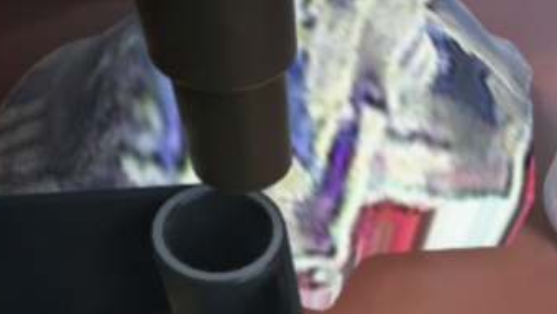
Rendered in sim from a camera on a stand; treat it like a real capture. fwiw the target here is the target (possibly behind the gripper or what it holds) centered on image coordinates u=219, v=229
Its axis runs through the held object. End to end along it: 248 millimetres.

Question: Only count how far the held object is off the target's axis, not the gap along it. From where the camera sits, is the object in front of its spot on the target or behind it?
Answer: behind
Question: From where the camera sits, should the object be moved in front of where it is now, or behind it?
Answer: in front
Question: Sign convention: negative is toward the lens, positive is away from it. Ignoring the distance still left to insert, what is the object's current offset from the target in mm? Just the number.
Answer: 7.0
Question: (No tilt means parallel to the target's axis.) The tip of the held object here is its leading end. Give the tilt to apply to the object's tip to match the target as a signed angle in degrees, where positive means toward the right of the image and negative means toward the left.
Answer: -4°
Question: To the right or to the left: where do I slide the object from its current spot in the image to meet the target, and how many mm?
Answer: To the left, 4.0 mm
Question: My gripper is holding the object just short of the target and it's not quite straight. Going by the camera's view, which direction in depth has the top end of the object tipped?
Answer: Away from the camera
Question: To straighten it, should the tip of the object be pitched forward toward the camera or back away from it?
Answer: The tip should be pitched back away from the camera.
